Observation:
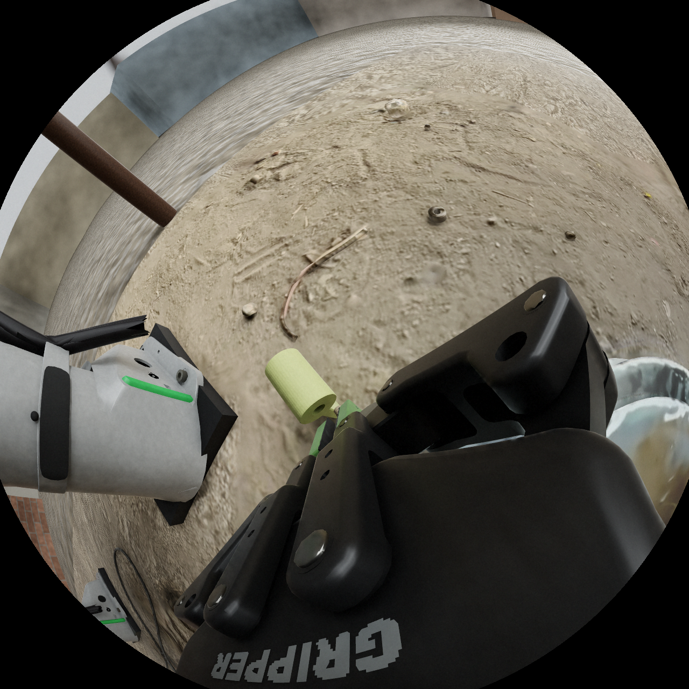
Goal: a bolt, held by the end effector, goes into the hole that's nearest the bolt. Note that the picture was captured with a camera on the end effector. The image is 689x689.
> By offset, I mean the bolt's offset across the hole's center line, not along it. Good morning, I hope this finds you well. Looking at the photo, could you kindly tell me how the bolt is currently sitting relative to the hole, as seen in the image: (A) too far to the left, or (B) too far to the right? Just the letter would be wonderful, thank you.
B
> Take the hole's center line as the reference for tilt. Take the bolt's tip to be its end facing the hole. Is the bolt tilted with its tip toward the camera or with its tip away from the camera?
It's tilted 11° with its tip away from the camera.
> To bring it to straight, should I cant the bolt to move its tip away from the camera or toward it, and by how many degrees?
Tip toward the camera, 11°
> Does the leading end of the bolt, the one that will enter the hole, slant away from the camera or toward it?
away
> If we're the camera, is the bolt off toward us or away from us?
away from us
